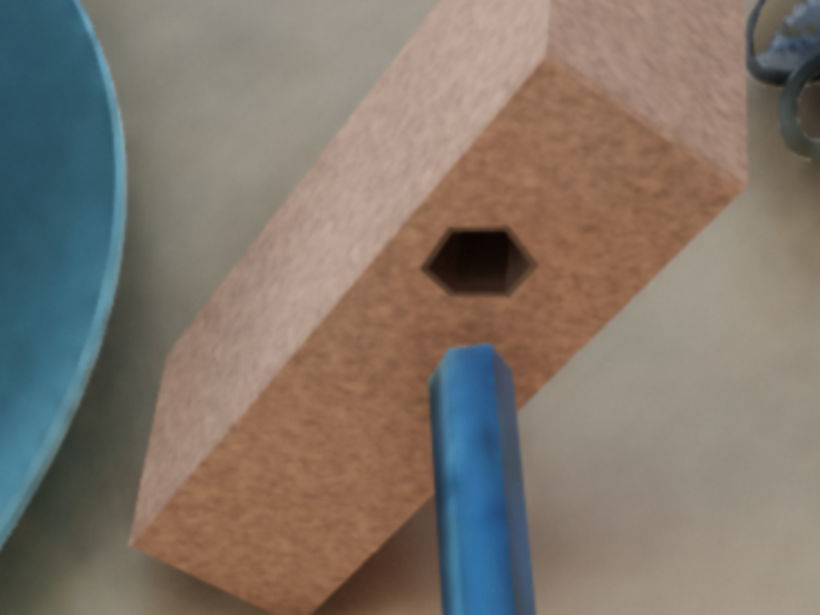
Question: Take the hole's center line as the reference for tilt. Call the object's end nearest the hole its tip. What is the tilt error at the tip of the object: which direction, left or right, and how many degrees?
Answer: Left, 6°
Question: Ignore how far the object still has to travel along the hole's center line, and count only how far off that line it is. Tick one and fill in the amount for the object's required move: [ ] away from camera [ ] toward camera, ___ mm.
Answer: Away from camera, 0.8 mm
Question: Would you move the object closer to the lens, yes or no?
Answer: No
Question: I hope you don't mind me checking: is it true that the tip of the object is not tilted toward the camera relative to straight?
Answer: Yes
